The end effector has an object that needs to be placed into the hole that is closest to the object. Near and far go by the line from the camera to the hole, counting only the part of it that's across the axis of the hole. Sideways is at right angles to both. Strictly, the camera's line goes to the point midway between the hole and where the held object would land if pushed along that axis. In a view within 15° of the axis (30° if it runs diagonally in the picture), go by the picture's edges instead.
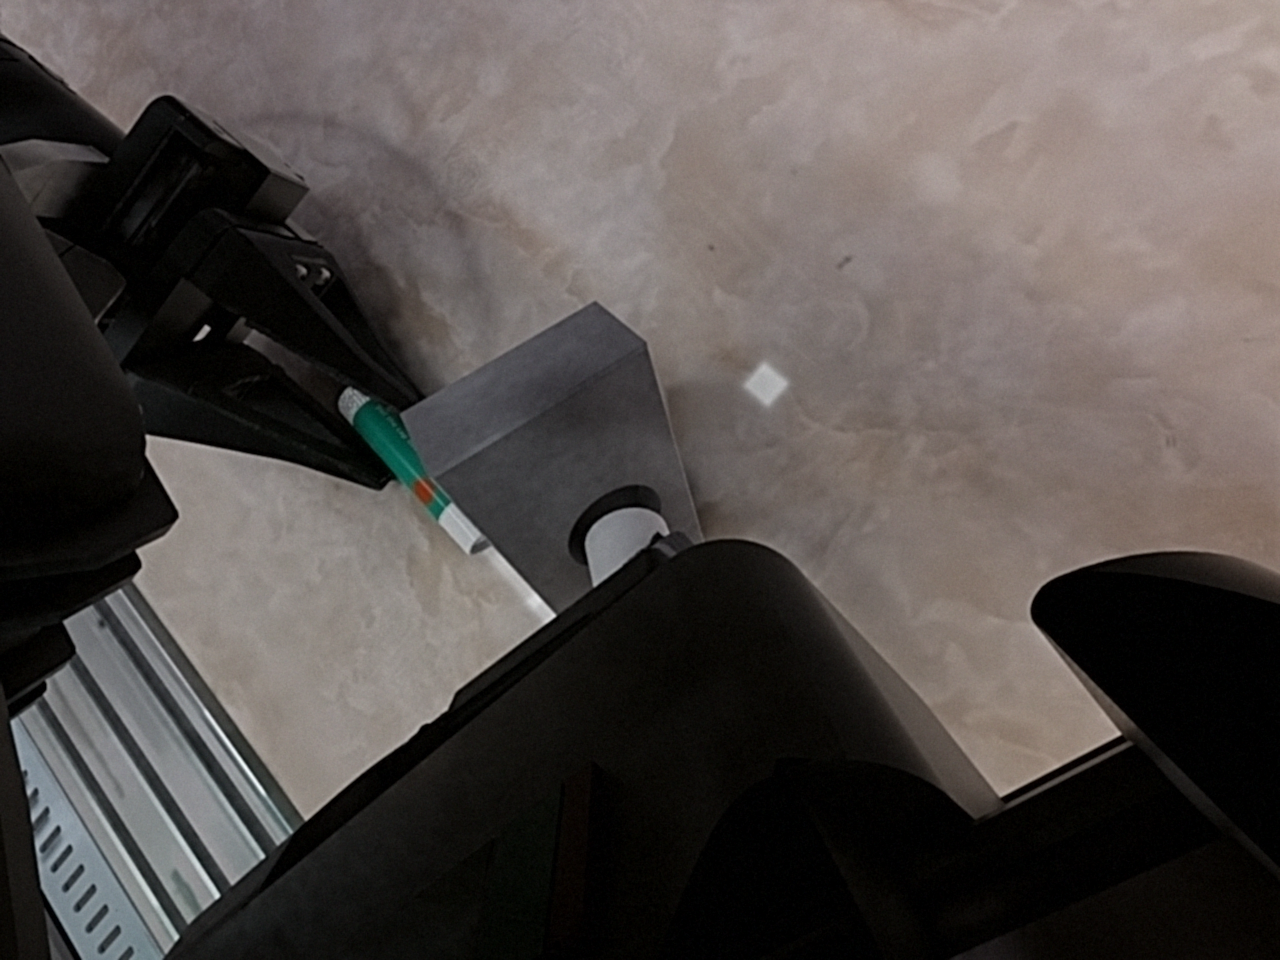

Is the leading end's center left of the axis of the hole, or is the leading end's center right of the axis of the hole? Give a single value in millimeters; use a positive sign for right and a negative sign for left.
0.2

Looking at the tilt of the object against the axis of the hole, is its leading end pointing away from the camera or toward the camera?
Away

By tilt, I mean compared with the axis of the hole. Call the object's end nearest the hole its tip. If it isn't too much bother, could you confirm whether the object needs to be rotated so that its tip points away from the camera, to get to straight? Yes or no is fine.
No

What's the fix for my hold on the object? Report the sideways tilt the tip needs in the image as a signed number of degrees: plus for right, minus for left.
-15°

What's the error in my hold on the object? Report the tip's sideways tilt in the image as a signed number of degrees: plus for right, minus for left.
15°

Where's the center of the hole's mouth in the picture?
(616,527)

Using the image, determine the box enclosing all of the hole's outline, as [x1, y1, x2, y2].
[568, 484, 661, 566]

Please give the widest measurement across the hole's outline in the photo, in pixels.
107

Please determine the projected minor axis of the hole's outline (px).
63

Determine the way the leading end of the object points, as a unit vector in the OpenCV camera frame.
[-0.22, -0.62, 0.75]

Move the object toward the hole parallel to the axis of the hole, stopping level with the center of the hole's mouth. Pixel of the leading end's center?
(617,526)
